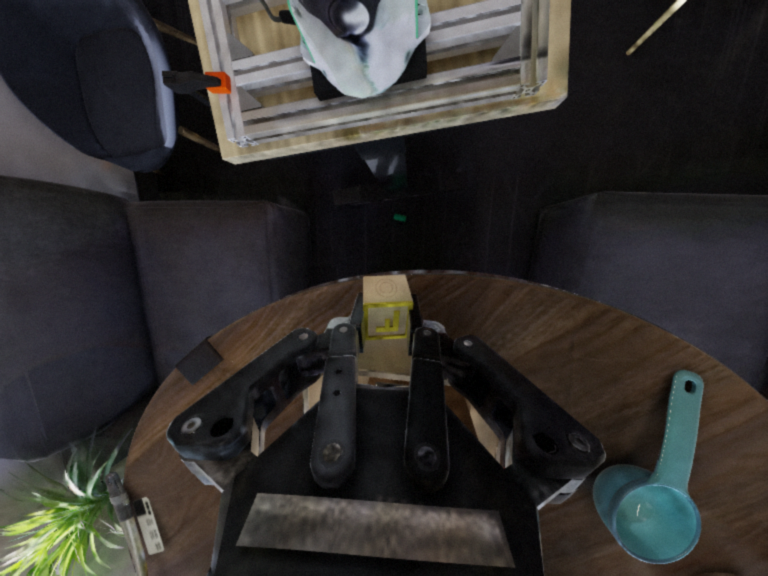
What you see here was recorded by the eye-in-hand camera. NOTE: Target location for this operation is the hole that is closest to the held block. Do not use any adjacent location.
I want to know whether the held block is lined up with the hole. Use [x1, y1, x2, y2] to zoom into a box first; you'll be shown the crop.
[250, 250, 490, 490]
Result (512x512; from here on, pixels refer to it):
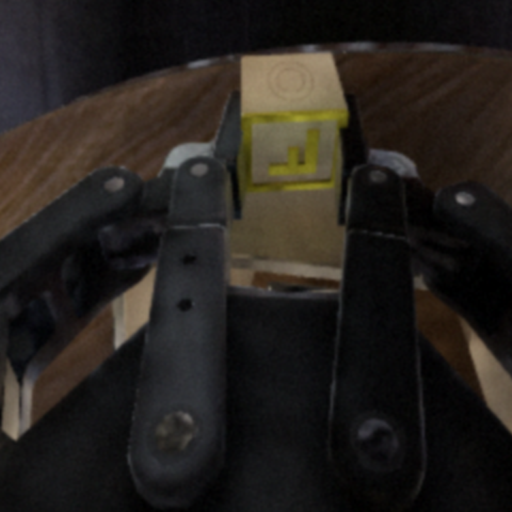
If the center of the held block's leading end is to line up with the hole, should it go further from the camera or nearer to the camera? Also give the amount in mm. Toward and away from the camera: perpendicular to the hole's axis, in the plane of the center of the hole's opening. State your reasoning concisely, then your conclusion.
Leading end at (287, 154), hole at (310, 318)
Gap along the axis ≈ 55.8 mm
Pushed straight in, it lands at (282, 308)
Its miss has a component of 8.5 px further from the camera
Scale that way ≈ 1.93 px/mm
Offset = 8.5 / 1.93 = 4.4 mm
=> Nearer, 4.4 mm
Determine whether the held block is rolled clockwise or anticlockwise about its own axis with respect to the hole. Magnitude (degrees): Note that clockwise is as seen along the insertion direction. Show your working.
Across its leading end, its midline runs from (242, 157) to (332, 152)
Matched to the hole, that would run from (243, 150) to (332, 159)
So it's rolled about 12° anticlockwise
=> Anticlockwise, 12°
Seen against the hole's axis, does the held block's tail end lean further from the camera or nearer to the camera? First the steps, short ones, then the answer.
If it were straight, the held block would be seen about 70° from end-on
It's seen about 47° from end-on
Its tail end leans 70 - 47 = 23° nearer to the camera, so its leading end points further from the camera
=> Nearer
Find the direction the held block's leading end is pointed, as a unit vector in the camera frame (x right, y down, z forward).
[0.00, 0.82, 0.57]
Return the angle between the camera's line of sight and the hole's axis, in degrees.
53°
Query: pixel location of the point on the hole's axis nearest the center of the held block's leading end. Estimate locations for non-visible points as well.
(317, 161)
